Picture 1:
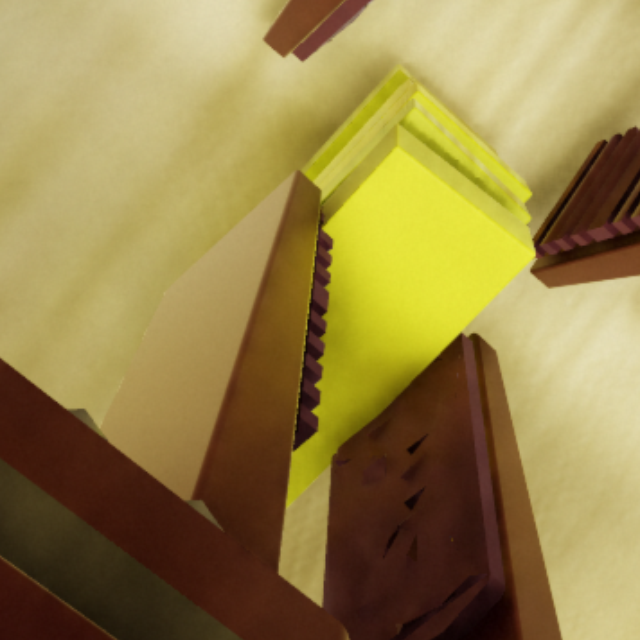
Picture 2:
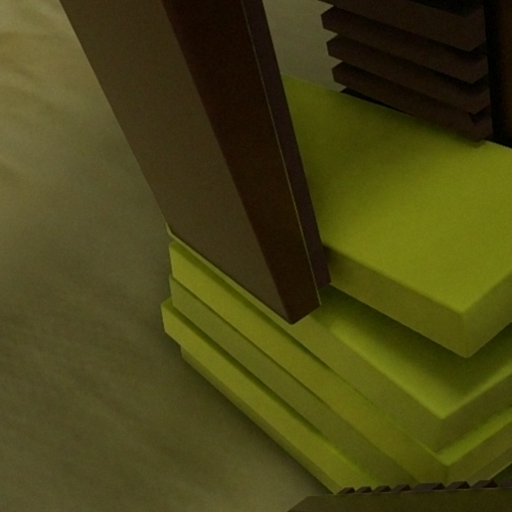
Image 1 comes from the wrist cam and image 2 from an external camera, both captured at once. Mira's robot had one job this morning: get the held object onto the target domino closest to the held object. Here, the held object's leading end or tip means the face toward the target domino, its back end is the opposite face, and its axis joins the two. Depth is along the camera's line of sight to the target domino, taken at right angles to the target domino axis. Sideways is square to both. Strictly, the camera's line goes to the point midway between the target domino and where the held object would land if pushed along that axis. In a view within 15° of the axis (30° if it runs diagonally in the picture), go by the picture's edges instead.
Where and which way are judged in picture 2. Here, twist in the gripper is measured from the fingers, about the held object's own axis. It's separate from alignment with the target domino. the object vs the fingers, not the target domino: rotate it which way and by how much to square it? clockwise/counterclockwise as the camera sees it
clockwise, 5.7°
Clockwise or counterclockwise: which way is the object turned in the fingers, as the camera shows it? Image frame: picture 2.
counterclockwise
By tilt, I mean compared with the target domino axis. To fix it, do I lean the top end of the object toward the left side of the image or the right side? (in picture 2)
Right side
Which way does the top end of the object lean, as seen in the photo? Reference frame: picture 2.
Left
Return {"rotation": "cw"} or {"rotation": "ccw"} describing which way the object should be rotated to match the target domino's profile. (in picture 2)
{"rotation": "cw"}
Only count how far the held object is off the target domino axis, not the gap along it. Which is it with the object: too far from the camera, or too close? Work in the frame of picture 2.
Too far from the camera, 1 mm.
